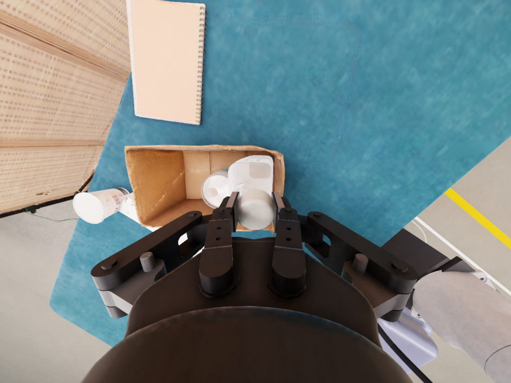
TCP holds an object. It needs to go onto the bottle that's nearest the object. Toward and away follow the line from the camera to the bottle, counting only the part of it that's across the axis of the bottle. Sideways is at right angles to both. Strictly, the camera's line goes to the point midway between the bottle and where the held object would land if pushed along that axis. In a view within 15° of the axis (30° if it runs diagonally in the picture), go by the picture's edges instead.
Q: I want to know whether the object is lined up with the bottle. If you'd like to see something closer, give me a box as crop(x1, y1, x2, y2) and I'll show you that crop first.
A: crop(210, 160, 310, 260)
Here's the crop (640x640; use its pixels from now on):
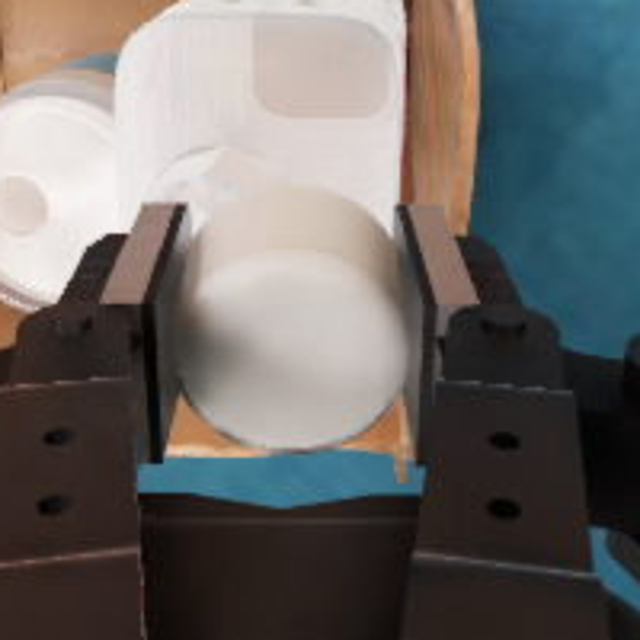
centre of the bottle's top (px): (208, 255)
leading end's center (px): (292, 282)
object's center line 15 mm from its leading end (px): (290, 338)
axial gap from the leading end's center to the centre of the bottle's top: 4.2 mm
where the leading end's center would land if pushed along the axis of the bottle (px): (295, 273)
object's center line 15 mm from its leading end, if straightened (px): (279, 322)

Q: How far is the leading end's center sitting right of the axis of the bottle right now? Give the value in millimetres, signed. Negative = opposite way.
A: +13.1

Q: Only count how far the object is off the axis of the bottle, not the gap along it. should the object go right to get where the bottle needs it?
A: no

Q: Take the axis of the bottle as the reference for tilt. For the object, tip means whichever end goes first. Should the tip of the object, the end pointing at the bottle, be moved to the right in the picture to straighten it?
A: Yes

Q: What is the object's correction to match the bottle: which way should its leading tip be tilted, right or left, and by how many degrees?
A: Right, 9 degrees

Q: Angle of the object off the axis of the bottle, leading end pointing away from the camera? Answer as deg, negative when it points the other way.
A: -6

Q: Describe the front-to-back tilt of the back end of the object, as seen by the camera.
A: Leaning away from the camera
